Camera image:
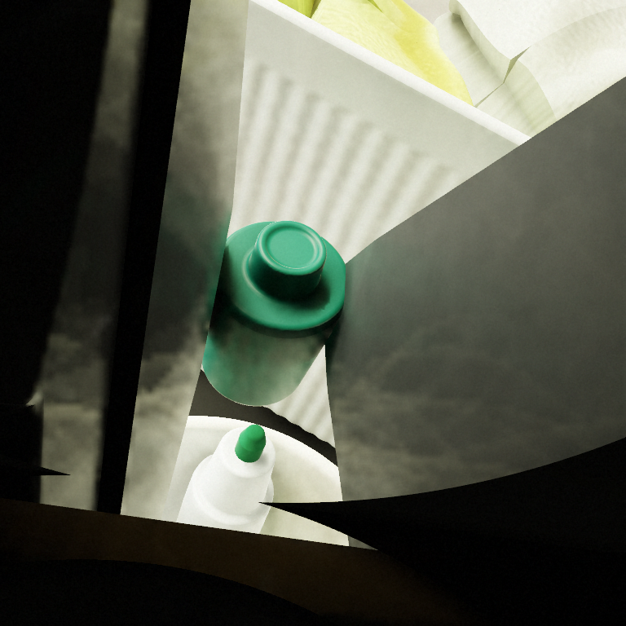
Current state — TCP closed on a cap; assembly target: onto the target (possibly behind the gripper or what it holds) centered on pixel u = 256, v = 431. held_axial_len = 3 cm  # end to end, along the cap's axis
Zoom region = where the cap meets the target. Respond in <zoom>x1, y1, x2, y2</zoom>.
<zoom>100, 180, 400, 480</zoom>
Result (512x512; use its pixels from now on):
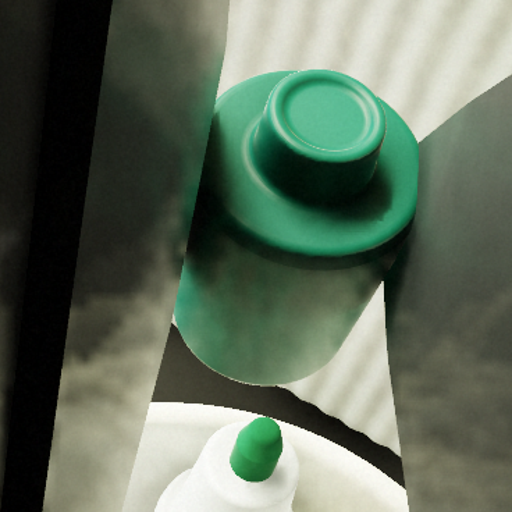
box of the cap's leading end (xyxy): [171, 235, 347, 389]
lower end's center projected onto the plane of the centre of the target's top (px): [222, 401]
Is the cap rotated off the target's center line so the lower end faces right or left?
right
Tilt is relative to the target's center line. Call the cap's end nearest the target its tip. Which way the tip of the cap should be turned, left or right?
It should be turned to the left.
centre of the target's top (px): [266, 429]
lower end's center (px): [261, 309]
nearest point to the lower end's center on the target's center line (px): [310, 341]
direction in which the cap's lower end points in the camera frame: [-0.22, 0.57, 0.79]
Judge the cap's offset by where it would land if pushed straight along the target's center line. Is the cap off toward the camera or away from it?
away
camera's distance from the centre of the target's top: 13.8 cm
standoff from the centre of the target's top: 19.5 mm
